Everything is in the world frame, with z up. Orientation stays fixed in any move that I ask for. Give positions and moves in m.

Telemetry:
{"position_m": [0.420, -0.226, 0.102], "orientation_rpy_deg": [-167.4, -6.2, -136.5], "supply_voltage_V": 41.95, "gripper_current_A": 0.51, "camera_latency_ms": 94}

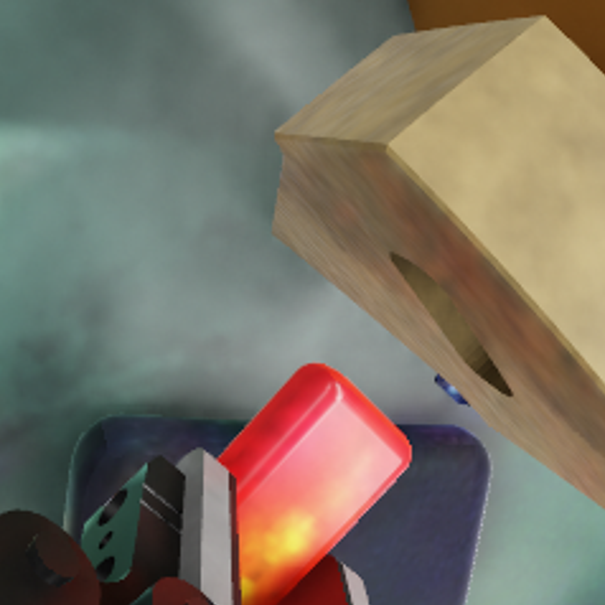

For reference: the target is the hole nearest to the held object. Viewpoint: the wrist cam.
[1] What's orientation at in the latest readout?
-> [-167.4, -6.2, -136.5]
